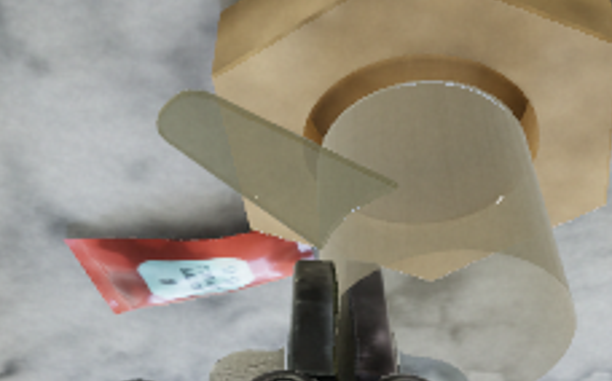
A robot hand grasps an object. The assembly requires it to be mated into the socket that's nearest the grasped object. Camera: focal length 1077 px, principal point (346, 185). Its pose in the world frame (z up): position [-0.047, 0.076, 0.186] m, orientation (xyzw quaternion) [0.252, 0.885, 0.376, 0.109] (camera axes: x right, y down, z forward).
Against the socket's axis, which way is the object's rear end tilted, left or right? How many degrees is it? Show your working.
Leading end at (421, 156)
30 mm back along its center line: (437, 263)
If it were straight, that would be at (428, 267)
The difference has a component of 9.1 px right
At about 5.26 px/mm, that's 9.1 / 5.26 = 1.7 mm
Its rear end leans asin(1.7 / 30) = 3° that way, so its leading end points left
So: right, 3 degrees

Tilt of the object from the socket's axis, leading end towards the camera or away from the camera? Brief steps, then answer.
Leading end at (421, 156)
30 mm back along its center line: (437, 263)
If it were straight, that would be at (428, 267)
The difference has a component of 3.2 px towards the camera
At about 3.35 px/mm, that's 3.2 / 3.35 = 1.0 mm
Its rear end leans asin(1.0 / 30) = 2° that way, so its leading end points away from the camera
So: away

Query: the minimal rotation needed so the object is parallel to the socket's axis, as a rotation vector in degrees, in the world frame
[0, 4, 0]

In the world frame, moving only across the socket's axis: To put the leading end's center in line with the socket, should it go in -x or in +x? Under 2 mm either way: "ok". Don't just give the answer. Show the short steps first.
Move right ≈ 0.0 mm, along [-0.90, 0.45, 0.00]
Move away from the camera ≈ 0.0 mm, along [0.45, 0.90, 0.00]
x: 0.0 × -0.9 + 0.0 × 0.45 = 0.0 mm
So: ok

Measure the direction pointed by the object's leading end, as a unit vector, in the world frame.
[0.07, 0.00, -1.00]

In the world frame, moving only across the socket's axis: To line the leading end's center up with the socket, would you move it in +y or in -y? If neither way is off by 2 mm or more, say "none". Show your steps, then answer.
Move right ≈ 0.0 mm, along [-0.90, 0.45, 0.00]
Move away from the camera ≈ 0.0 mm, along [0.45, 0.90, 0.00]
y: 0.0 × 0.45 + 0.0 × 0.9 = 0.0 mm
So: none

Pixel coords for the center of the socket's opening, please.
(420, 145)

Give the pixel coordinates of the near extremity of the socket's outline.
(414, 53)

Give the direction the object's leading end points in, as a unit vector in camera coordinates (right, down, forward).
[-0.05, -0.69, 0.72]

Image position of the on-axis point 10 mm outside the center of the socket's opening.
(422, 179)

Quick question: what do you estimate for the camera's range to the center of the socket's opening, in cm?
22.9 cm

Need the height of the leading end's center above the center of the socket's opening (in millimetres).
3.4 mm

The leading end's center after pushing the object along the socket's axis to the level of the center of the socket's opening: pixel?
(420, 145)

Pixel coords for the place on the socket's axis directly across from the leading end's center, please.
(421, 157)
